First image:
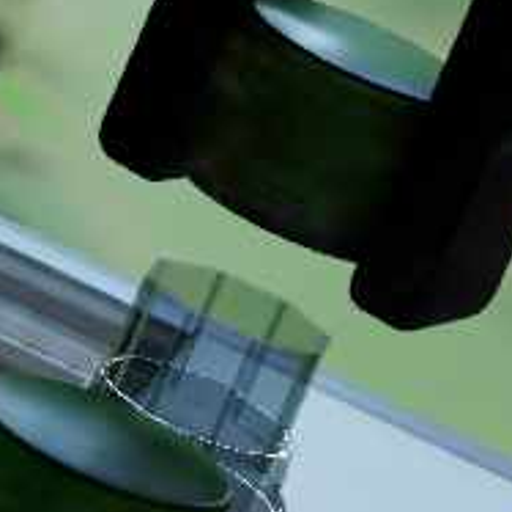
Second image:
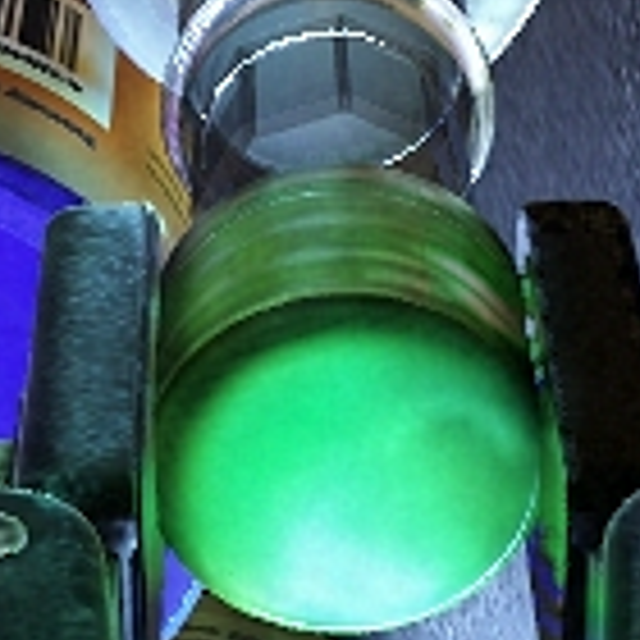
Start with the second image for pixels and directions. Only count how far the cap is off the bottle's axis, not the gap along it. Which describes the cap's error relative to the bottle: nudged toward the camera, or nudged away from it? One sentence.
It's nudged away from the camera.
